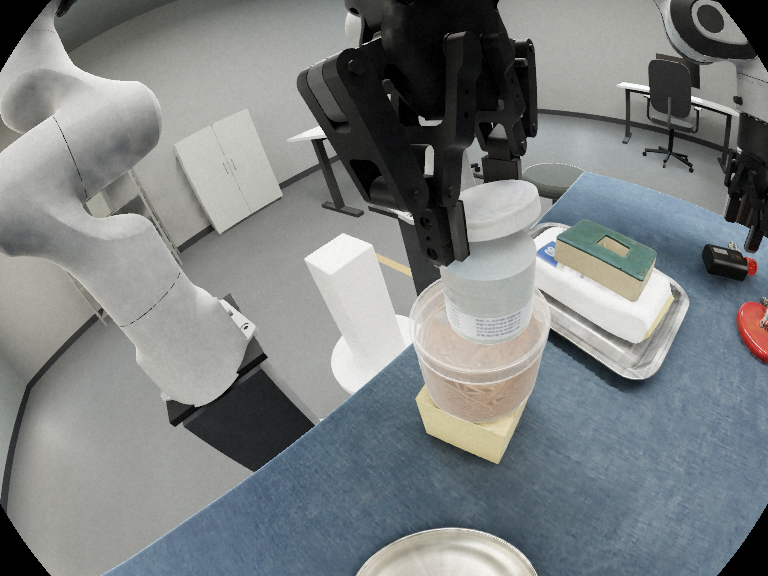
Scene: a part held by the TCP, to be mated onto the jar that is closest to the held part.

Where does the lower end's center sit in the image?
[491, 216]
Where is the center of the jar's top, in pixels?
[486, 247]
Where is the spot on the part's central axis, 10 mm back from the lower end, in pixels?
[486, 198]
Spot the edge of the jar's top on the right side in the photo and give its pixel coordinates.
[536, 245]
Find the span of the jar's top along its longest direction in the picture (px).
99 px
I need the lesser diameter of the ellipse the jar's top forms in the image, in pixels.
57 px
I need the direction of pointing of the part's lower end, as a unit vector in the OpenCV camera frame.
[0.39, 0.79, 0.47]
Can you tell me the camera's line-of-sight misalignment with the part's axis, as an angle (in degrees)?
68°
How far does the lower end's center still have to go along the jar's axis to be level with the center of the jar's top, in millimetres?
7 mm
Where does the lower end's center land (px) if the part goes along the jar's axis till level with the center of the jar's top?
[492, 228]
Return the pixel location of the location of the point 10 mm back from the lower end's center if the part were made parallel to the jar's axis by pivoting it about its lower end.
[490, 198]
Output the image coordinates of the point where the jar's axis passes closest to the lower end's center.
[485, 235]
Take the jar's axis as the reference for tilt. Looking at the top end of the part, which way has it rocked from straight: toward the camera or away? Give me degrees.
Away from the camera, 6°
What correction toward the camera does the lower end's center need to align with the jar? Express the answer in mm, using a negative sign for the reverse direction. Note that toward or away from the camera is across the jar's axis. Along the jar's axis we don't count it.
18
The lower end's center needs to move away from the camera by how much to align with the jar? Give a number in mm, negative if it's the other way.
-18
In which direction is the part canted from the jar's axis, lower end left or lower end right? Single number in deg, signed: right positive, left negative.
11
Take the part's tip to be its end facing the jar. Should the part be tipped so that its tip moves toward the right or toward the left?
Its tip should move toward the left.
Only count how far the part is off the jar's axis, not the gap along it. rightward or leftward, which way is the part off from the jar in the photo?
rightward
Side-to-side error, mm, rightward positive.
4 mm
